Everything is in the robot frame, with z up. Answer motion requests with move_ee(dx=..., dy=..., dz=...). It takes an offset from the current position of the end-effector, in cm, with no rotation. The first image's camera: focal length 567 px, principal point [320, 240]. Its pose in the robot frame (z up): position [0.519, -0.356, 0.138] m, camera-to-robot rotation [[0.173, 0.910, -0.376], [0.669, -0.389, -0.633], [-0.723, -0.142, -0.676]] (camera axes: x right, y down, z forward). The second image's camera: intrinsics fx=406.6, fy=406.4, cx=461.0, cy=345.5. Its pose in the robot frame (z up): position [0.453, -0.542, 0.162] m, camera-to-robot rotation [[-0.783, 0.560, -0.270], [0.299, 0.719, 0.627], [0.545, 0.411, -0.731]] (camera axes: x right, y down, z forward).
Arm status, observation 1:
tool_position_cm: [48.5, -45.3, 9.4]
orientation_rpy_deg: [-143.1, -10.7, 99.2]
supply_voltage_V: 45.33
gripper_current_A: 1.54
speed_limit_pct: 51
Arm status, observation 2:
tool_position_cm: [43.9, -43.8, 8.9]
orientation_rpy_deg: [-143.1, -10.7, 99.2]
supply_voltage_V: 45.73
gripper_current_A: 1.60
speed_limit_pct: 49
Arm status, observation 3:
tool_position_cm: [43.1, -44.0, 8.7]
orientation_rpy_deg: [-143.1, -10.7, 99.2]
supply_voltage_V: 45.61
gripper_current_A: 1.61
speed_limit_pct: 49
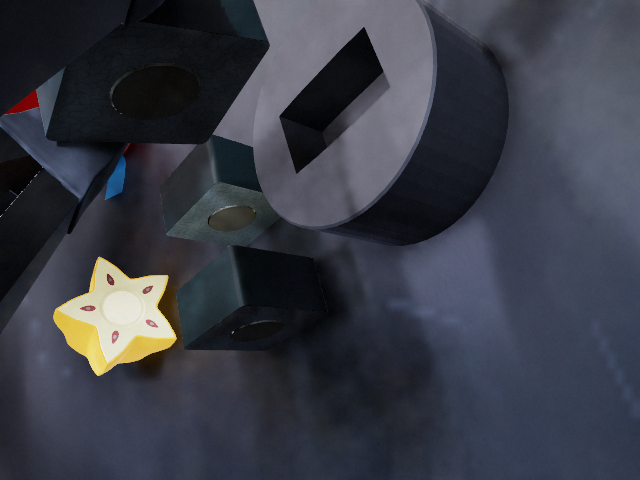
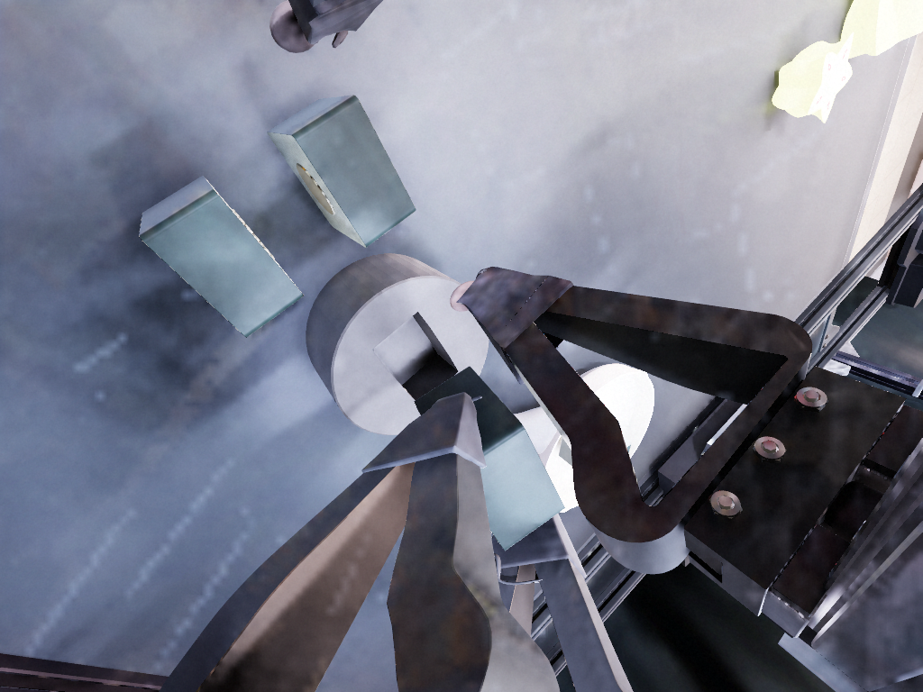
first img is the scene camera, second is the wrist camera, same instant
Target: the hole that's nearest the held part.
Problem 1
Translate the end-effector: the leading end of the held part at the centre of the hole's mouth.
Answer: move_ee(dx=-0.4, dy=-0.2, dz=-3.7)
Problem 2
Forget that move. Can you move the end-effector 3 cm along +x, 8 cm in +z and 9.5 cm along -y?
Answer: move_ee(dx=3.0, dy=-9.5, dz=8.0)
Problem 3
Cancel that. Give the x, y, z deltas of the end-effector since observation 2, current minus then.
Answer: [-0.8, -0.2, -0.2]
